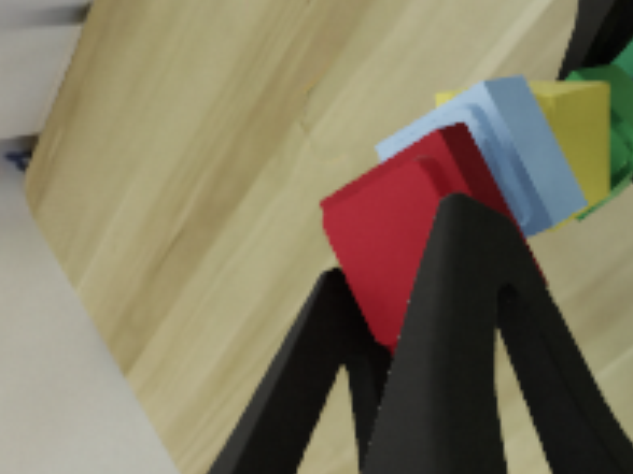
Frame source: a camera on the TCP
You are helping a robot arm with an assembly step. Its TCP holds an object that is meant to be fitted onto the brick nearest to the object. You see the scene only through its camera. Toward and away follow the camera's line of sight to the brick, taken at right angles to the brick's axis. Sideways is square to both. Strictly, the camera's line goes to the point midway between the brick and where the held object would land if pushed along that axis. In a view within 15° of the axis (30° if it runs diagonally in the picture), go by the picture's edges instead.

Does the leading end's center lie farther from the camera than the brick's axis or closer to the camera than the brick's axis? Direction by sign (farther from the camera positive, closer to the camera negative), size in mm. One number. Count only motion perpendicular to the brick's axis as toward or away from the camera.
-2.6

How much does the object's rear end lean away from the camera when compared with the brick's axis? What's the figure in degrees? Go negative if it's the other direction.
0

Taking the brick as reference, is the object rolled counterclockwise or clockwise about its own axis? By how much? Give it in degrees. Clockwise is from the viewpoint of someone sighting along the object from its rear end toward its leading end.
1° counterclockwise

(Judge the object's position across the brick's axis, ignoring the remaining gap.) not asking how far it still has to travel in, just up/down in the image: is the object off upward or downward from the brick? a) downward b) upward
a

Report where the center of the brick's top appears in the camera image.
(445, 188)

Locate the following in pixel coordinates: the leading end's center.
(442, 233)

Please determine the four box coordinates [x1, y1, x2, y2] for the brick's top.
[373, 99, 527, 270]

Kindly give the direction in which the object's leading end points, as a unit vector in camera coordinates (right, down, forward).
[0.54, -0.14, 0.83]

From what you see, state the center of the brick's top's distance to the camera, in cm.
13.6 cm

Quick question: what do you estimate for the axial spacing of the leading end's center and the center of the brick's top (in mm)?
10.3

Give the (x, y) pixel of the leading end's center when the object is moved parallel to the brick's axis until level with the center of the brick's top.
(470, 220)
